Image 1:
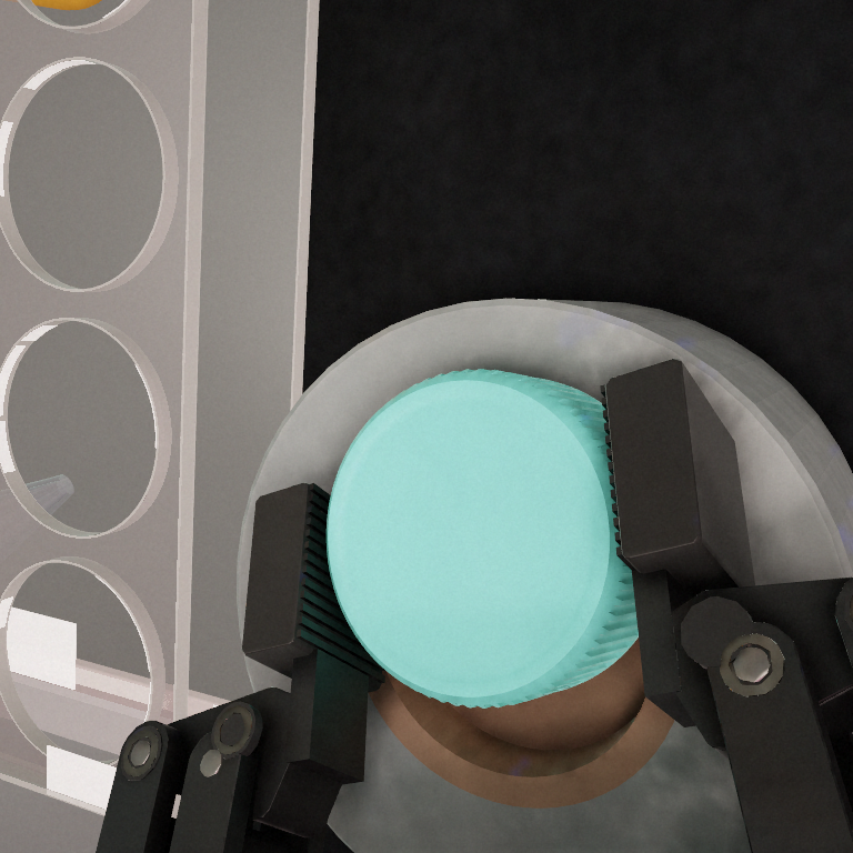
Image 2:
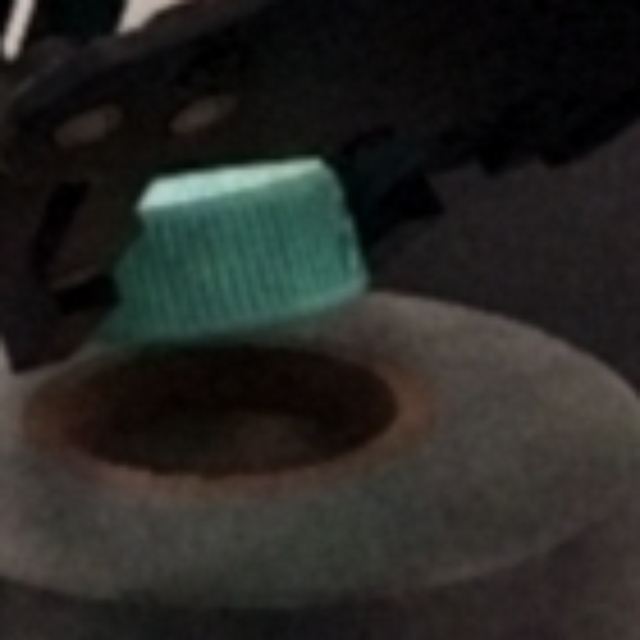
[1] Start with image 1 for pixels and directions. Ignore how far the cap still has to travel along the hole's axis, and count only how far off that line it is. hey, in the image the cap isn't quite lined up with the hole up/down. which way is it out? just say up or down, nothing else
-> up
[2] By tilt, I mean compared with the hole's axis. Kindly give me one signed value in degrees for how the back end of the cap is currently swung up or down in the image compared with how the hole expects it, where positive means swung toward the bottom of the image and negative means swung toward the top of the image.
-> -10°
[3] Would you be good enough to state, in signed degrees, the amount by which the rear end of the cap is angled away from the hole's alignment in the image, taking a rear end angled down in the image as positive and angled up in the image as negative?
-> -10°
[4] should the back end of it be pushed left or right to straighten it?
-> right
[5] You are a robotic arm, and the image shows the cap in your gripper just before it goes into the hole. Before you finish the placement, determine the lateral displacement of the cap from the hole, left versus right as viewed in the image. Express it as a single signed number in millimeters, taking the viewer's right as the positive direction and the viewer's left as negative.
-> +3 mm
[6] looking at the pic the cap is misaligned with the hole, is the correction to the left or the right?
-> to the left
